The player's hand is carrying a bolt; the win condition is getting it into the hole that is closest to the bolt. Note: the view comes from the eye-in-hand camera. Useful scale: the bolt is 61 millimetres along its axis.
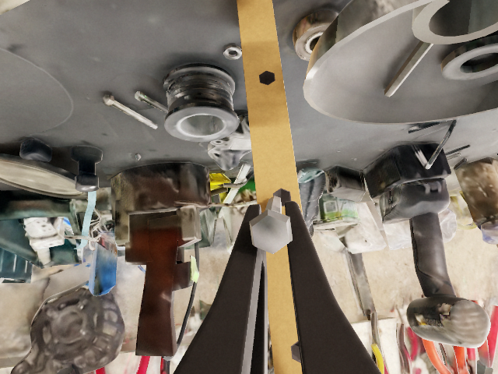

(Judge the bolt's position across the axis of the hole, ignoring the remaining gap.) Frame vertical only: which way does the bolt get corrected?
Toward the top

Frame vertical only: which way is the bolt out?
Toward the bottom

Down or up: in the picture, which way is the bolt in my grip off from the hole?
down

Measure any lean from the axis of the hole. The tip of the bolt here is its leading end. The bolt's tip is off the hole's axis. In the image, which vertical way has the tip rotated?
Up

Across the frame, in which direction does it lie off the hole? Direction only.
left

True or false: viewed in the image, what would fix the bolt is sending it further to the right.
True
